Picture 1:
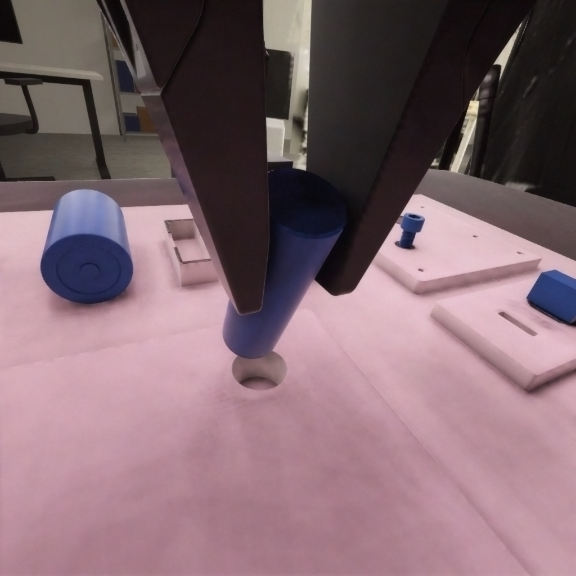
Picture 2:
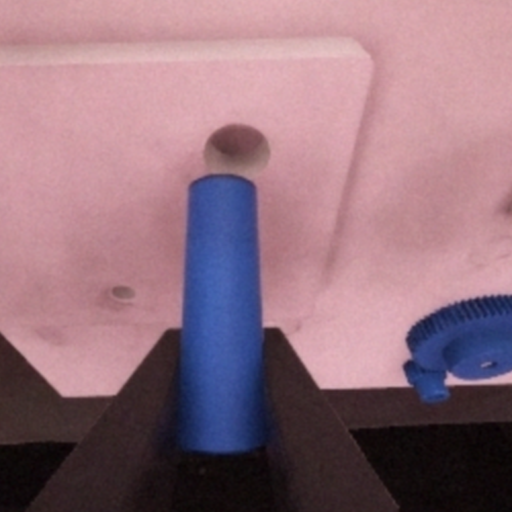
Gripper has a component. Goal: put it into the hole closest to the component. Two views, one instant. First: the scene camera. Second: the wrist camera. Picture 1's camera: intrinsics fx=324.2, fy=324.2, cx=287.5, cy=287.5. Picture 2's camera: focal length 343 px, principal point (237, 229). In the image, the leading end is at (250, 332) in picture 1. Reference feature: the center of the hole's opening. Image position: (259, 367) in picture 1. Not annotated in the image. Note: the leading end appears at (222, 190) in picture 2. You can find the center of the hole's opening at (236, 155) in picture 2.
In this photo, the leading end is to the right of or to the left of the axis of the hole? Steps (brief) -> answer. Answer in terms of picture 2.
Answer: Leading end at (222, 190), hole at (236, 155)
Gap along the axis ≈ 15.1 mm
Pushed straight in, it lands at (223, 154)
Its miss has a component of 14.0 px left
Scale that way ≈ 3.84 px/mm
Offset = 14.0 / 3.84 = 3.6 mm
Answer: Left
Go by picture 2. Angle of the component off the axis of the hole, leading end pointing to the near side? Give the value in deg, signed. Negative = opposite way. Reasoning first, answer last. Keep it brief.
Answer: If it were straight, the component would be seen about 37° from end-on
It's seen about 62° from end-on
Its tail end leans 62 - 37 = 25° to the far side, so its leading end points to the near side
Answer: 25
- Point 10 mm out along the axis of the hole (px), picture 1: (261, 343)
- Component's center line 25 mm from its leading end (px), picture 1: (269, 284)
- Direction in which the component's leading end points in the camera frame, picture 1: [-0.26, 0.54, 0.80]
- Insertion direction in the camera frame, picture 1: [-0.10, 0.84, 0.54]
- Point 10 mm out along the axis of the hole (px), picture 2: (237, 177)
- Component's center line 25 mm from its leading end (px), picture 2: (222, 300)
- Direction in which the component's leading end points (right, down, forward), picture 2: [-0.02, -0.93, 0.36]
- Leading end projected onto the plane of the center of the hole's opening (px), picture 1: (248, 369)
